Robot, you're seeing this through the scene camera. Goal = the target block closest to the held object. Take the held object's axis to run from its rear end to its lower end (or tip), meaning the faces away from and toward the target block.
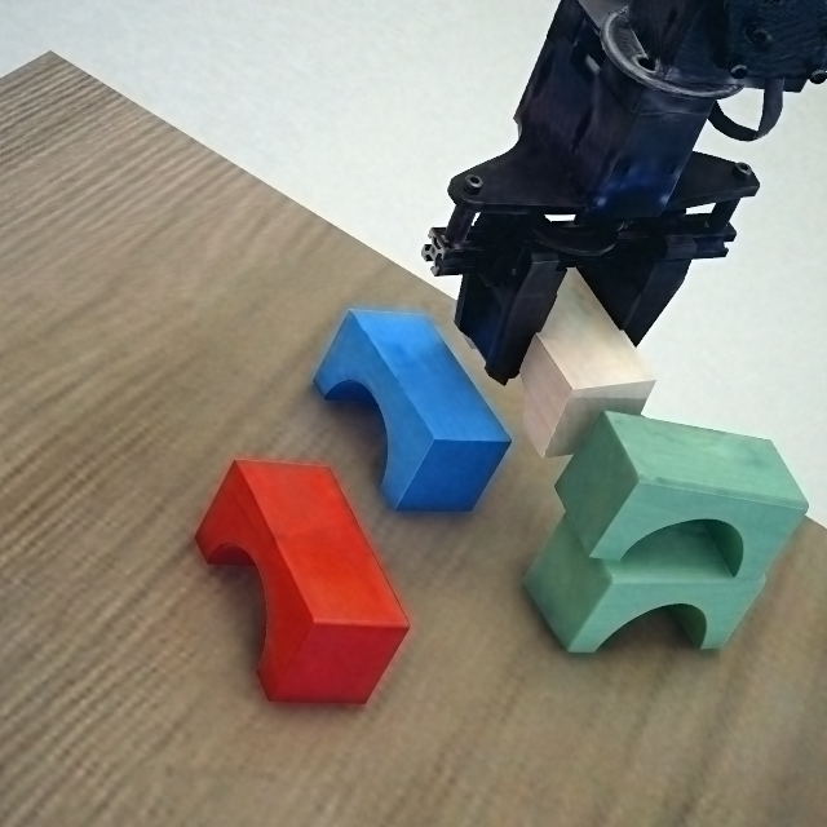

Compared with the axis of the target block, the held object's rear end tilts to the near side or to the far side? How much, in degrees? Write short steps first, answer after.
If it were straight, the held object would be seen about 61° from end-on
It's seen about 51° from end-on
Its rear end leans 61 - 51 = 10° to the near side, so its lower end points to the far side
So: Near side, 10°
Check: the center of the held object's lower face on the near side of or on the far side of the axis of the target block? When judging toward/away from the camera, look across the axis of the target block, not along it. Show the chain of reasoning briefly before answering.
Lower end at (536, 381), target block at (430, 373)
Gap along the axis ≈ 9.6 mm
Pushed straight on, it lands at (522, 405)
Its miss has a component of 18.4 px to the far side
Scale that way ≈ 1.66 px/mm
Offset = 18.4 / 1.66 = 11.1 mm
So: Far side
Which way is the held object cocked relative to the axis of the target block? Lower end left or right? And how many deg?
Right, 5°
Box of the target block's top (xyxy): [347, 307, 514, 441]
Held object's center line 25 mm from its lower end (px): (564, 319)
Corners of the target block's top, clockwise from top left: (347, 307), (426, 312), (514, 441), (433, 439)
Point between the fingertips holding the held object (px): (535, 352)
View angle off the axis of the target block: 60°
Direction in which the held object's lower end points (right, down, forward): [-0.28, 0.71, 0.65]
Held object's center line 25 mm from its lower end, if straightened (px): (574, 316)
